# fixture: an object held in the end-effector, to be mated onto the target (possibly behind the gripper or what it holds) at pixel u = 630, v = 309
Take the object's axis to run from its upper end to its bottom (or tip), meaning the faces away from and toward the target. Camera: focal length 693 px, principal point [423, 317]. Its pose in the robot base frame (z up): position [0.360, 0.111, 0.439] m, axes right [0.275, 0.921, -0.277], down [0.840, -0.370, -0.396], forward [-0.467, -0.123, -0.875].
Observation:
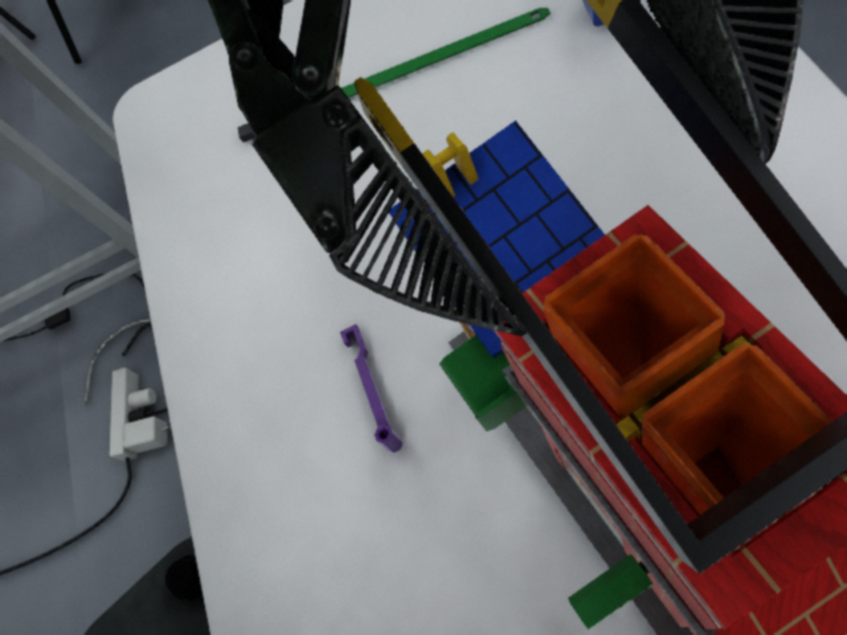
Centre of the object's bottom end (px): [623, 244]
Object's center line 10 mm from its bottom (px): [633, 237]
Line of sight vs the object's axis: 17.9°
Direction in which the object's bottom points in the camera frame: [0.04, 0.09, 0.99]
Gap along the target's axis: 3.29 cm
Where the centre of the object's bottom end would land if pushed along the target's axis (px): [626, 294]
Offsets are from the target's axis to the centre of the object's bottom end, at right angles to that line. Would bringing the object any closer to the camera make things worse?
No
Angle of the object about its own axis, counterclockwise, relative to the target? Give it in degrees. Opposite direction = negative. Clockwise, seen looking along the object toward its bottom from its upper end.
-0.2
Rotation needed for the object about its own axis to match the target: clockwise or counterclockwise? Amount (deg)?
Counterclockwise, 0.2°
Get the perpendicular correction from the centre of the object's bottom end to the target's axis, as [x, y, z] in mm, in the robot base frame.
[5.3, -0.9, 0.0]
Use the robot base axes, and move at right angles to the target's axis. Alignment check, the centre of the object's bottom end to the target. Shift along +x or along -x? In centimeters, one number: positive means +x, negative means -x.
0.53
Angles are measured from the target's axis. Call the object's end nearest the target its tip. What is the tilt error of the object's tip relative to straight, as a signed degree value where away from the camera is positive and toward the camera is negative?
+18.4°
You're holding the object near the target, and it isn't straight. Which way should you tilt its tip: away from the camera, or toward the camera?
toward
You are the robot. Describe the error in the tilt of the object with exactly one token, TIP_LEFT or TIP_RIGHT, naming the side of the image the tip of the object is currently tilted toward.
TIP_LEFT
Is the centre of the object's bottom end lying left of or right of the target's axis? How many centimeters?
Left, 0.11 cm
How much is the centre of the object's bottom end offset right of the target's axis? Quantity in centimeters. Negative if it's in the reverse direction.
-0.11
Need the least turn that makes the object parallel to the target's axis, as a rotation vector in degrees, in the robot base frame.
[7, -22, 0]
